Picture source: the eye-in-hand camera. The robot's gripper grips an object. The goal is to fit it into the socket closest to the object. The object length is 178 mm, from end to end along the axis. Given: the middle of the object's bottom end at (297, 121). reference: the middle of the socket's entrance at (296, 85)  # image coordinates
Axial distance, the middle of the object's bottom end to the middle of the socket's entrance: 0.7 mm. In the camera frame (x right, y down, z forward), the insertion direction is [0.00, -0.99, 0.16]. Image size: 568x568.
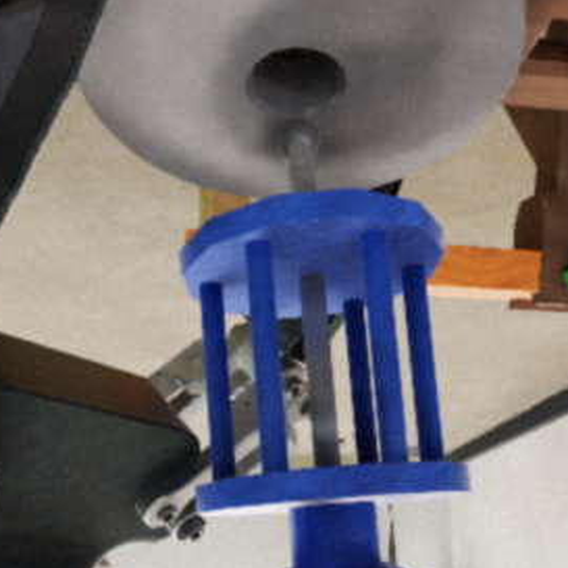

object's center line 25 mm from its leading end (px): (308, 242)
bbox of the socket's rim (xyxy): [249, 49, 343, 116]
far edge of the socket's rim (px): (296, 116)
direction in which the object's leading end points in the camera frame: [-0.08, -0.99, 0.11]
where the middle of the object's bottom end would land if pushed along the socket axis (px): (297, 118)
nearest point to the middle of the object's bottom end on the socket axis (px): (296, 88)

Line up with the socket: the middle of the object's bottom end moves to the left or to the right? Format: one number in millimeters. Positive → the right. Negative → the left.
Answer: -0.2

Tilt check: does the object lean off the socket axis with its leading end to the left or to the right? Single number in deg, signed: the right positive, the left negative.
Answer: -4

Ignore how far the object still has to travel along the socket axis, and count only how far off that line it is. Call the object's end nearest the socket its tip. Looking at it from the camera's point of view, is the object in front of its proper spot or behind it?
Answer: behind

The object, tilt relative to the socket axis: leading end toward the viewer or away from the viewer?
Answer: toward

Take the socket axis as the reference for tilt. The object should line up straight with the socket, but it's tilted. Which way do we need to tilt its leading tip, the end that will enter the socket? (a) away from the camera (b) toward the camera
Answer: a
